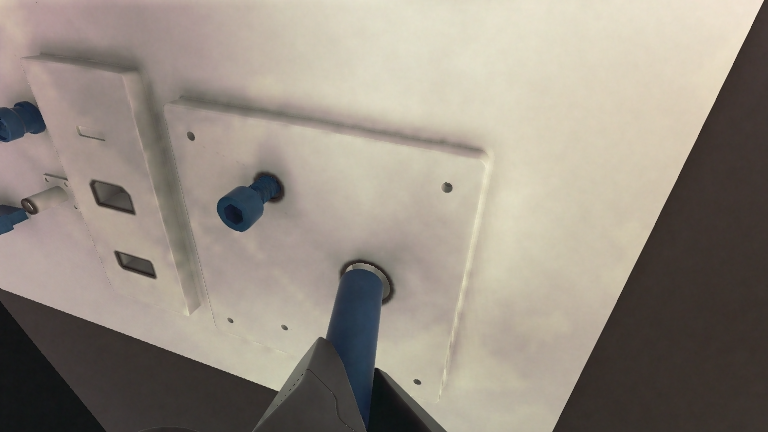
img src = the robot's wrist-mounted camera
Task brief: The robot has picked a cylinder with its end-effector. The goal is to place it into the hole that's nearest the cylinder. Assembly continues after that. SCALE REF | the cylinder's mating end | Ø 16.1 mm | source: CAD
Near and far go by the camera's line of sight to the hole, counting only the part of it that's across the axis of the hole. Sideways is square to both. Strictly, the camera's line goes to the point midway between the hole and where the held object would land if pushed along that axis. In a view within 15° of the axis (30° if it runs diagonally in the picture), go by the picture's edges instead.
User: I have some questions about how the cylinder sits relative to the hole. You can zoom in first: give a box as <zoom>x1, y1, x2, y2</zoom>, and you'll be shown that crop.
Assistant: <zoom>240, 190, 450, 400</zoom>
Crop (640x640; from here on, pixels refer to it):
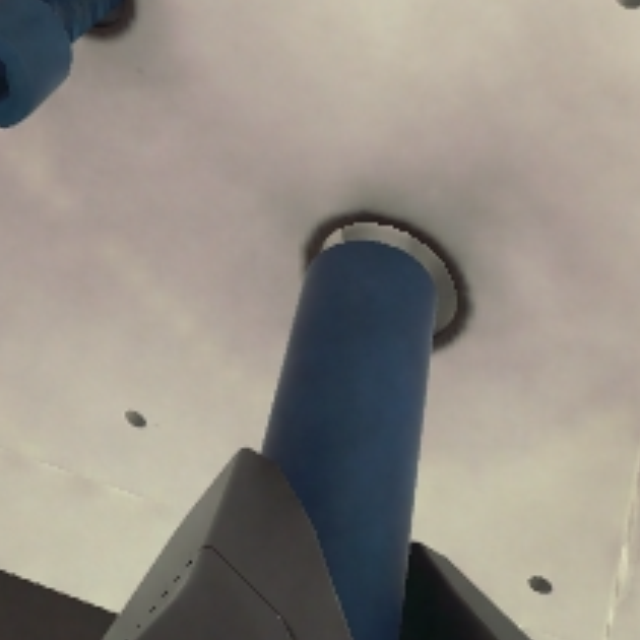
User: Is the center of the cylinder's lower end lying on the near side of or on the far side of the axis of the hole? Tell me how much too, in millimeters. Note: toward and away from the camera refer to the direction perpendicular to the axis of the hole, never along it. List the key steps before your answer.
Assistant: Leading end at (370, 289), hole at (384, 286)
Gap along the axis ≈ 6.1 mm
Pushed straight in, it lands at (389, 257)
Its miss has a component of 26.9 px to the near side
Scale that way ≈ 6.07 px/mm
Offset = 26.9 / 6.07 = 4.4 mm
Answer: near side, 4.4 mm
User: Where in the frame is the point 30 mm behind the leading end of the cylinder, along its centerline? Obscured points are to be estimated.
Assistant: (329, 514)
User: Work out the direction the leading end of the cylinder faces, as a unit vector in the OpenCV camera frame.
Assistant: [0.08, -0.56, 0.83]
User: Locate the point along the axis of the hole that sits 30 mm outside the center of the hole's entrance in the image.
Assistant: (276, 471)
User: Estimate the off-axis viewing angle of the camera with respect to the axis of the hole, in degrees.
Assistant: 45°
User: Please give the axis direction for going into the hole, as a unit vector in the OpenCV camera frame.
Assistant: [0.32, -0.48, 0.82]
